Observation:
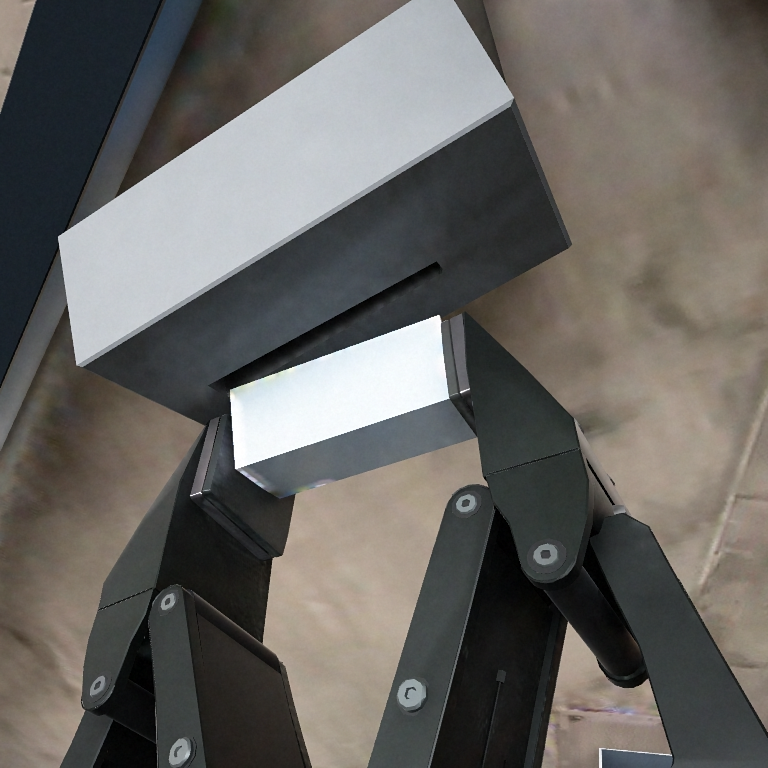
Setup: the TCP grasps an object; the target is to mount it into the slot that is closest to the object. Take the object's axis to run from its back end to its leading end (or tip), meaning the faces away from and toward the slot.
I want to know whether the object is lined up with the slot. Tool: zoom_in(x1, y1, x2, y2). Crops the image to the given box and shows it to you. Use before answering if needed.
zoom_in(150, 100, 530, 480)
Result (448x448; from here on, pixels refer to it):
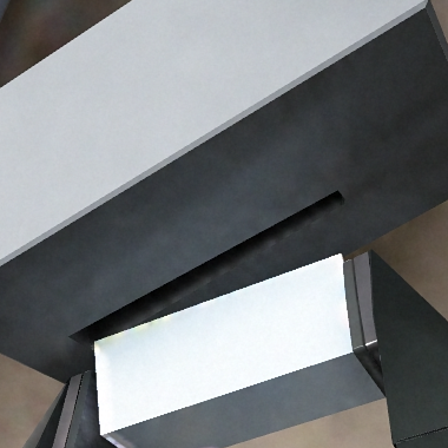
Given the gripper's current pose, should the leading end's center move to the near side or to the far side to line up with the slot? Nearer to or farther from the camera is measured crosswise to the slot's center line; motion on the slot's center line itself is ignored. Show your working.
Leading end at [212, 299], slot at [203, 271]
Gap along the axis ≈ 5.1 mm
Pushed straight in, it lands at [204, 276]
Its miss has a component of 5.0 px to the far side
Scale that way ≈ 3.25 px/mm
Offset = 5.0 / 3.25 = 1.5 mm
Answer: Near side
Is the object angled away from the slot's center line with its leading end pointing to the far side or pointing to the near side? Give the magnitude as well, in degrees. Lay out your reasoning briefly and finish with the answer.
If it were straight, the object would be seen about 58° from end-on
It's seen about 57° from end-on
Its back end leans 58 - 57 = 1° to the near side, so its leading end points to the far side
Answer: 1 degree to the far side
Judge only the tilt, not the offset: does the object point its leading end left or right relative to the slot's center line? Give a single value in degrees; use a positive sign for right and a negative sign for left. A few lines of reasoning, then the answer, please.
Leading end at [212, 299]
10 mm back along its center line: [217, 350]
If it were straight, that would be at [229, 348]
The difference has a component of 11.9 px left
At about 6.1 px/mm, that's 11.9 / 6.1 = 2.0 mm
Its back end leans asin(2.0 / 10) = 12° that way, so its leading end points right
Answer: 12
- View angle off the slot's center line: 56 degrees
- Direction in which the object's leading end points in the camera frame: [-0.12, -0.85, 0.51]
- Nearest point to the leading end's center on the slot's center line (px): [212, 294]
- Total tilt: 11 degrees
